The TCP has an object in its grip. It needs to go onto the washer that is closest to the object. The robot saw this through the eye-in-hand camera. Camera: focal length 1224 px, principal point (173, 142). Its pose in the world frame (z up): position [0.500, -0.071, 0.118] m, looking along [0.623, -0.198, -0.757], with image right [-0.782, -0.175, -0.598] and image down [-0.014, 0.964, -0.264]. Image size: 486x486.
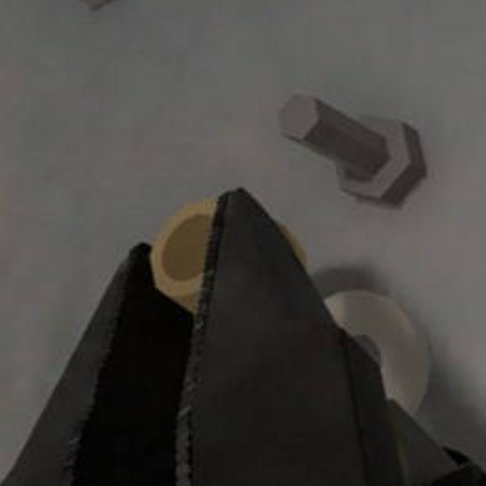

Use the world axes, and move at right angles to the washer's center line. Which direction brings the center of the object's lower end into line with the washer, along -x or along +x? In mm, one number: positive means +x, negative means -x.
-2.8
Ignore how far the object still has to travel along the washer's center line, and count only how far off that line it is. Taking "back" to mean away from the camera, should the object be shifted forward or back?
forward
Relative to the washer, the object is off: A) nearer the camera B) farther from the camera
B
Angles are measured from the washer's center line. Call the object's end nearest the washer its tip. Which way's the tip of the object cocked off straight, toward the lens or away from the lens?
Toward
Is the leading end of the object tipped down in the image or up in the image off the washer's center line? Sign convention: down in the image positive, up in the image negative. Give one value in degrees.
13
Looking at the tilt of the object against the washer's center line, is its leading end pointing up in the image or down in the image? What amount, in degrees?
13° down
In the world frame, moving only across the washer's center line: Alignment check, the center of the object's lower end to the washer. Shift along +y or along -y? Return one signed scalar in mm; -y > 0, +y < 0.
-4.9
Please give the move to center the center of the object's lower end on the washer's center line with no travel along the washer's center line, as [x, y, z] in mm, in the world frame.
[-2.8, 4.9, 0.0]
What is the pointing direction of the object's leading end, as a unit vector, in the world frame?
[-0.10, 0.24, -0.96]
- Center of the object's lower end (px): (247, 287)
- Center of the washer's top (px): (352, 364)
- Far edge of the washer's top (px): (290, 346)
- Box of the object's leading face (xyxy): [190, 224, 307, 355]
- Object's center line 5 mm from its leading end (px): (216, 265)
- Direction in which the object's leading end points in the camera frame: [0.61, 0.49, 0.62]
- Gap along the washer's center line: 17.4 mm
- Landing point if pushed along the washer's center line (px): (336, 315)
